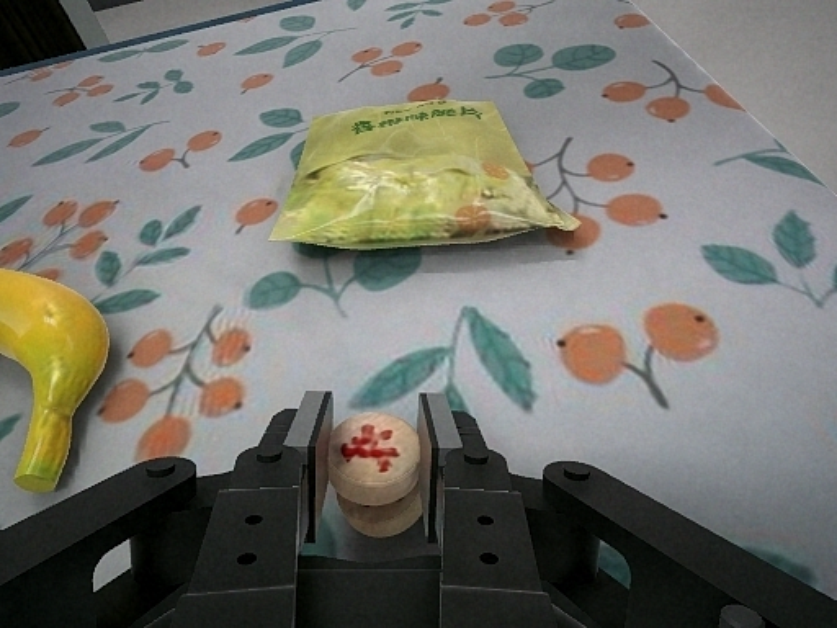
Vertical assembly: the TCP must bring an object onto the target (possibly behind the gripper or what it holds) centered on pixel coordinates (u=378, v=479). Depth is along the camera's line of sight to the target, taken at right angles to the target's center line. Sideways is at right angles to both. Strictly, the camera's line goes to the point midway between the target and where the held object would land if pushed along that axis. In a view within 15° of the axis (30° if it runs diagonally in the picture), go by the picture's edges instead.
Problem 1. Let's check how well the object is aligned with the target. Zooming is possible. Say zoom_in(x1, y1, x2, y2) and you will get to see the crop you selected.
zoom_in(260, 380, 440, 560)
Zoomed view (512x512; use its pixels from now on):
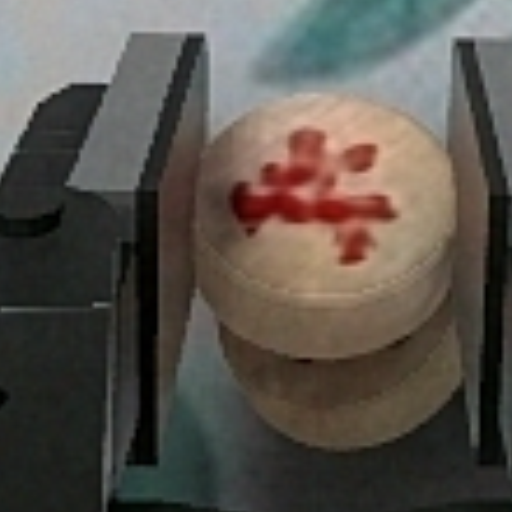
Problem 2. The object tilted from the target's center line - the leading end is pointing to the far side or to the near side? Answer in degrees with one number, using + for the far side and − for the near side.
-3
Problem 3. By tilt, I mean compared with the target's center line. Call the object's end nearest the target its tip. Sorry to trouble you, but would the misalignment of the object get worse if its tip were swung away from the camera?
No
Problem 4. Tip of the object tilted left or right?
Left
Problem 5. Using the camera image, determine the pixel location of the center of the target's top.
(337, 286)
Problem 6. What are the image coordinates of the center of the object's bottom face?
(324, 254)
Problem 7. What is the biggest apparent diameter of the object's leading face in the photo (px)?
266 px
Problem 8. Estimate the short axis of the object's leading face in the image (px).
210 px
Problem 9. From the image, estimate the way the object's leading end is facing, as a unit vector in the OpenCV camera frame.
[-0.06, 0.81, 0.58]
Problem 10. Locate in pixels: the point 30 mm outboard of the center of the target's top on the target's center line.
(252, 106)
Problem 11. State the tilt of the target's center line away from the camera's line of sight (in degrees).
33°
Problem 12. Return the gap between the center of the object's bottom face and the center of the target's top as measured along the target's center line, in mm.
6 mm
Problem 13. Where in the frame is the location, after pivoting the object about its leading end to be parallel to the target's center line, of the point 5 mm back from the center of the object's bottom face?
(311, 226)
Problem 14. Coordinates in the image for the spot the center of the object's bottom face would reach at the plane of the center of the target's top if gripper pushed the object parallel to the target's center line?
(340, 287)
